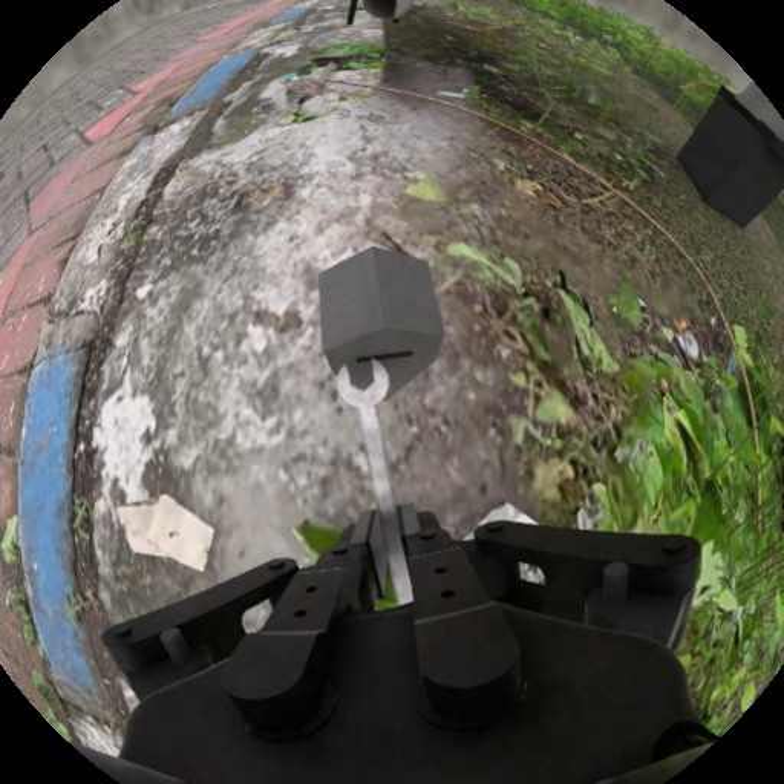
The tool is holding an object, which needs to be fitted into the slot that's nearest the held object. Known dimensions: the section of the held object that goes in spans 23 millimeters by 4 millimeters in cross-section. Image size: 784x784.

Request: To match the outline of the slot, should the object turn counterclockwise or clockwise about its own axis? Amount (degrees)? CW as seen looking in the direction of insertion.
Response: 3 degrees clockwise
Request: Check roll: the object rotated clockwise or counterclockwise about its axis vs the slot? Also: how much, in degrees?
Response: 3 degrees counterclockwise
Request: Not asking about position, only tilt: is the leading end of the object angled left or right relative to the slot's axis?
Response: Left
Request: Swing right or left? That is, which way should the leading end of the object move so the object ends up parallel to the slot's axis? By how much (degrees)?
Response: 3 degrees right
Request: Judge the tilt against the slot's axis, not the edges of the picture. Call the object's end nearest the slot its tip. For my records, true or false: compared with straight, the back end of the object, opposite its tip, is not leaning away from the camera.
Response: False
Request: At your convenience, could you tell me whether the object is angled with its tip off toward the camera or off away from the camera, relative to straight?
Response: Toward
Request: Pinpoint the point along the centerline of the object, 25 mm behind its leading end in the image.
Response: (369,416)
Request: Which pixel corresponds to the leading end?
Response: (358,360)
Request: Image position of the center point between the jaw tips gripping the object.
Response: (392,535)
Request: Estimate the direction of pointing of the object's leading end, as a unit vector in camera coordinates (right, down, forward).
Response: [-0.20, -0.96, 0.20]
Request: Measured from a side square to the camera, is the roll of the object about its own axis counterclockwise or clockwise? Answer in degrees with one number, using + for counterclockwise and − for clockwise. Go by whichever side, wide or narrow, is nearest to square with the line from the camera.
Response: 4
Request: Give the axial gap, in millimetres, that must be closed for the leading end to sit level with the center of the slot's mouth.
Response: 1.1 mm
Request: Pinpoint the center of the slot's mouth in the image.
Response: (384,356)
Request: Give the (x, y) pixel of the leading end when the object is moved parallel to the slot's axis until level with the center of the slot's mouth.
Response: (358,358)
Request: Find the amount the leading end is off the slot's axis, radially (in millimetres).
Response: 11.7
